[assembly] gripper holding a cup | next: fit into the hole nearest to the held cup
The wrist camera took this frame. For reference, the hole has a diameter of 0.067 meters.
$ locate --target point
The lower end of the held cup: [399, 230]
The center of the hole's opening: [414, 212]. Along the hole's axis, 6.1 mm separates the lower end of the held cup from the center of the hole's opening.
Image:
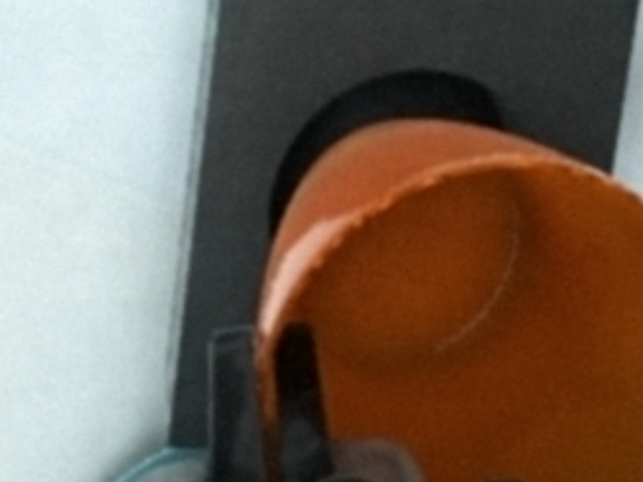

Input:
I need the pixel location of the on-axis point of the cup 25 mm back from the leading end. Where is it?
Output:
[425, 271]
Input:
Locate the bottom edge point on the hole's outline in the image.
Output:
[415, 349]
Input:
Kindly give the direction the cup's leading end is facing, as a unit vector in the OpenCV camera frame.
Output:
[-0.24, -0.14, 0.96]
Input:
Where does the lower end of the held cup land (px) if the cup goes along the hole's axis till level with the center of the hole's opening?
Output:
[394, 221]
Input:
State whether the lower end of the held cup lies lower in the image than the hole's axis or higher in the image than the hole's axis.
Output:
Lower
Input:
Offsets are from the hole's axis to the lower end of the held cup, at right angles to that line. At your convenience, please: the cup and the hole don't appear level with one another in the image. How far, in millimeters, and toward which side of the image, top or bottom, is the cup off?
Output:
Toward the bottom, 1.8 mm
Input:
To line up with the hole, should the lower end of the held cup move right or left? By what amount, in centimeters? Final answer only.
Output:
0.48 cm right
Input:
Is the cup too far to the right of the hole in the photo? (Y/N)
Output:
N
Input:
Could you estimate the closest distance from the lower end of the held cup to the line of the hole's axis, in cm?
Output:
0.51
